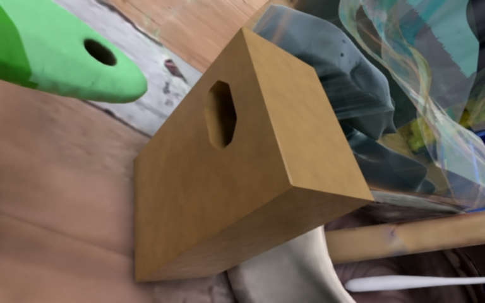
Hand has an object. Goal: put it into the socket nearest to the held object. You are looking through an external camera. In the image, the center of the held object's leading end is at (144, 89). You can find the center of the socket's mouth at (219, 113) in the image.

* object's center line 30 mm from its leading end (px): (28, 36)
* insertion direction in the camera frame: [0.76, 0.19, 0.62]
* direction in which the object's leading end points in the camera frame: [0.66, 0.26, 0.71]
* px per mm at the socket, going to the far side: 1.4
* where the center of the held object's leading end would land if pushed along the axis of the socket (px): (225, 116)
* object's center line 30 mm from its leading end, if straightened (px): (23, 49)

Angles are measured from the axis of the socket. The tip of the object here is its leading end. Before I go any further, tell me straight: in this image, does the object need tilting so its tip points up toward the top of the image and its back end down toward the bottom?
Yes

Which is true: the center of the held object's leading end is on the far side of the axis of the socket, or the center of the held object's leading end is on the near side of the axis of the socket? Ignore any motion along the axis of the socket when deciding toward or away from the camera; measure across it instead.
near side

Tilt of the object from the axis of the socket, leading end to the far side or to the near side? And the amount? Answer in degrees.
far side, 6 degrees

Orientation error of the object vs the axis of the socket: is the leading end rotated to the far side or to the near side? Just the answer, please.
far side

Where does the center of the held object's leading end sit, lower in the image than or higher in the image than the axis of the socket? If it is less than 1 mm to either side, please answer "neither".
neither
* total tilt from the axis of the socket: 9 degrees
